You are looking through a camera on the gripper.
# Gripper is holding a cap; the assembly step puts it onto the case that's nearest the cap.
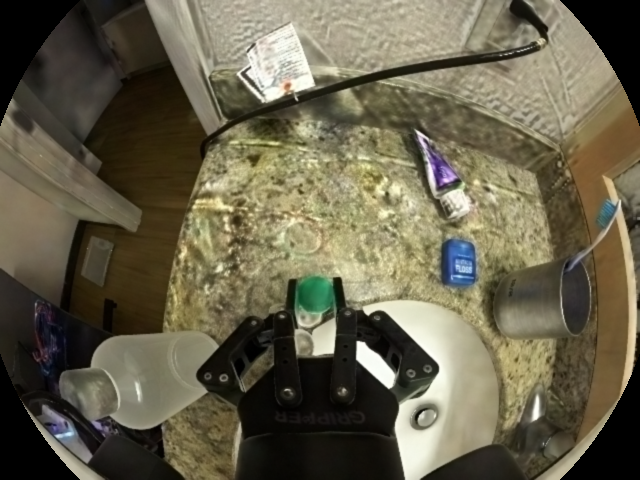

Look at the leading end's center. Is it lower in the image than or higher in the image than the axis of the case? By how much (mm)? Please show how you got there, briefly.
Leading end at [315, 295], case at [308, 313]
Gap along the axis ≈ 19.8 mm
Pushed straight on, it lands at [315, 297]
Its miss has a component of 16.3 px toward the top of the picture
Scale that way ≈ 1.07 px/mm
Offset = 16.3 / 1.07 = 15.2 mm
So: higher, 15.2 mm
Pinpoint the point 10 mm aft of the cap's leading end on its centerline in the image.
[315, 293]
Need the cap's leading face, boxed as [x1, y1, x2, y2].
[296, 277, 334, 314]
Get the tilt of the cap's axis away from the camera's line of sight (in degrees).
12 deg
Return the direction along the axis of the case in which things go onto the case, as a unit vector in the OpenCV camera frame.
[-0.02, 0.30, 0.95]
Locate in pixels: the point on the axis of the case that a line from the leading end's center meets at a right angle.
[308, 313]
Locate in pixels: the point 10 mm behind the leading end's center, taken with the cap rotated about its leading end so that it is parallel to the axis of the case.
[315, 295]
